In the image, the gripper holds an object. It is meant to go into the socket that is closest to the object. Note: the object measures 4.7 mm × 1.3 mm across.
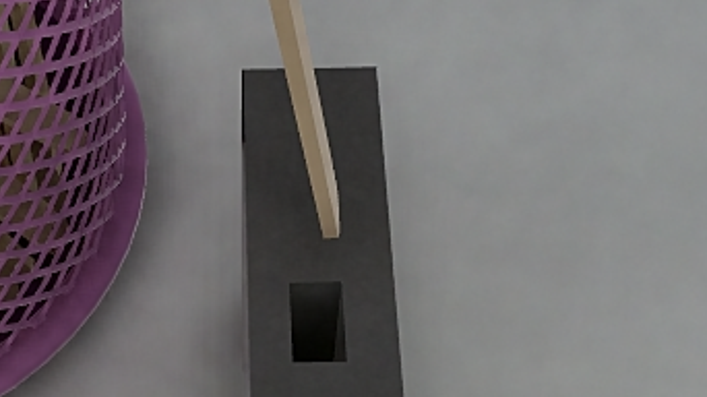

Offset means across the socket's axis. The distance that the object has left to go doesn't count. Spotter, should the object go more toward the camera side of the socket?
Yes

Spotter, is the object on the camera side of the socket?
No

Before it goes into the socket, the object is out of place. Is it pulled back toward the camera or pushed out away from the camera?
Pushed out

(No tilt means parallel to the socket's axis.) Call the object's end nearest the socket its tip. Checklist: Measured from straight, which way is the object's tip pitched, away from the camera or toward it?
The tip is pitched 10° away from the camera.

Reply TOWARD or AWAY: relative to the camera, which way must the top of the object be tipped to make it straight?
AWAY

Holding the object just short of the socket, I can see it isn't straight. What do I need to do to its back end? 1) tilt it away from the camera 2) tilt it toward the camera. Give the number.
1

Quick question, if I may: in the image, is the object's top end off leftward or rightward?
It is off 7° leftward.

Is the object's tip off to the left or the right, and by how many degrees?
The right, 7°

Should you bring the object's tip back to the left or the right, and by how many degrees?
The left, 7°
